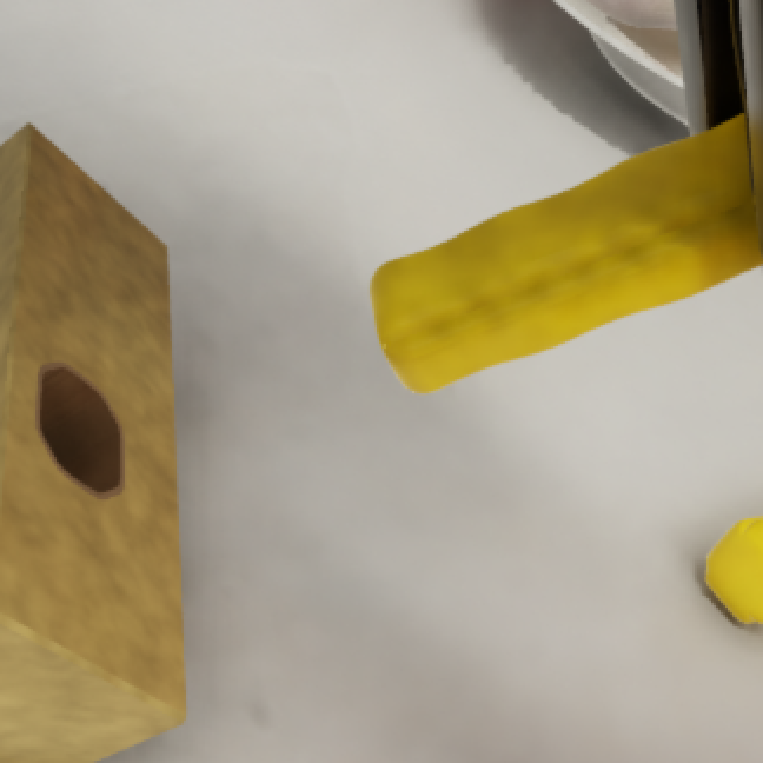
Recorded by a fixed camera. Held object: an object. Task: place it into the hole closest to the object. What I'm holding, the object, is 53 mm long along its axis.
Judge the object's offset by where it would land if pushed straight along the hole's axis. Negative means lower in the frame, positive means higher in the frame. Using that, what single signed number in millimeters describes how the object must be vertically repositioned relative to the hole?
+7.6 mm

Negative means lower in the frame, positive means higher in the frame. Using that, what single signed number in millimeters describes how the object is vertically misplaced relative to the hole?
-7.6 mm

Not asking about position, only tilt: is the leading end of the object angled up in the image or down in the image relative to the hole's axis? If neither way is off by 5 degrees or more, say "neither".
up

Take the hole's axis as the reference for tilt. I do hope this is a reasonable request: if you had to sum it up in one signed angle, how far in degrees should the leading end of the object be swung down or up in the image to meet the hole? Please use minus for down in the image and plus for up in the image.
-9°
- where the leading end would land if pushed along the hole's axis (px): (146, 475)
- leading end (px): (384, 337)

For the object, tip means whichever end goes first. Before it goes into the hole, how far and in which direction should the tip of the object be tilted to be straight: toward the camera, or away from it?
7° away from the camera

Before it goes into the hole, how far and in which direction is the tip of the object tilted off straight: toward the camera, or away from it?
7° toward the camera
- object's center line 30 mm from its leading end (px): (721, 202)
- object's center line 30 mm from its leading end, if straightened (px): (700, 154)

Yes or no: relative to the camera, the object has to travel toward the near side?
Yes

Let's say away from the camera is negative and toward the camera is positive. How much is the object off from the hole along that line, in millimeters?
-6.4 mm
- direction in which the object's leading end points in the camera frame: [-0.86, 0.33, 0.39]
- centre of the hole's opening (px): (81, 429)
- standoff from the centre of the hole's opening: 0.0298 m
